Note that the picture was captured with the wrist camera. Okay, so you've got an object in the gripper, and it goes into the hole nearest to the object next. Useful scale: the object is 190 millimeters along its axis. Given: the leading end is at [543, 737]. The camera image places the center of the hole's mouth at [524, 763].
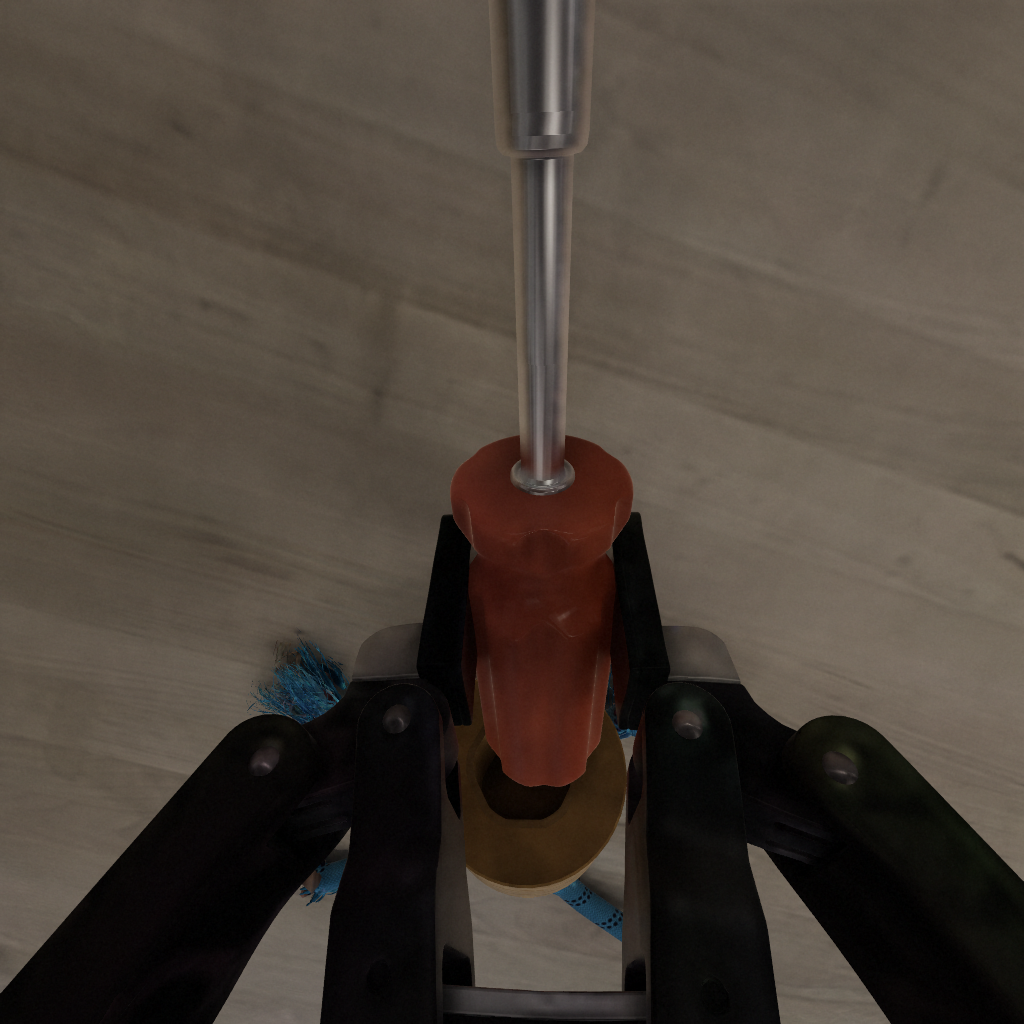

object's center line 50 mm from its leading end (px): [542, 615]

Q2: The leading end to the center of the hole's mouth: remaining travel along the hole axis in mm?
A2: Can't tell exactly from nearly end-on: roughly 10 to 28 mm. A look from the side would settle it.
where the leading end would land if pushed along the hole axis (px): [542, 760]

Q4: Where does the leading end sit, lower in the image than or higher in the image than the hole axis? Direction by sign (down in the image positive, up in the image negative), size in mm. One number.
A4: -1

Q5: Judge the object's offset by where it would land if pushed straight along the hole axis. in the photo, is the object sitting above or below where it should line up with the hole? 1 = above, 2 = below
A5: 1

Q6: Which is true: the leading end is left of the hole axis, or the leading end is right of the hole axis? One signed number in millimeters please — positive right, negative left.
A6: +5

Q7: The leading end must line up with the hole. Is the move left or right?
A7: left

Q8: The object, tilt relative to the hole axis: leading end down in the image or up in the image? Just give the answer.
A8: down

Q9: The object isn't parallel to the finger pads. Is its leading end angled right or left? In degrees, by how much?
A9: left, 1°

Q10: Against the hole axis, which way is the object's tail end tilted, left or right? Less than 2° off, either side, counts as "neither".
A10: neither

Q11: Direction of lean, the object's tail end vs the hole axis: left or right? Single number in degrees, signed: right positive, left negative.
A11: 0
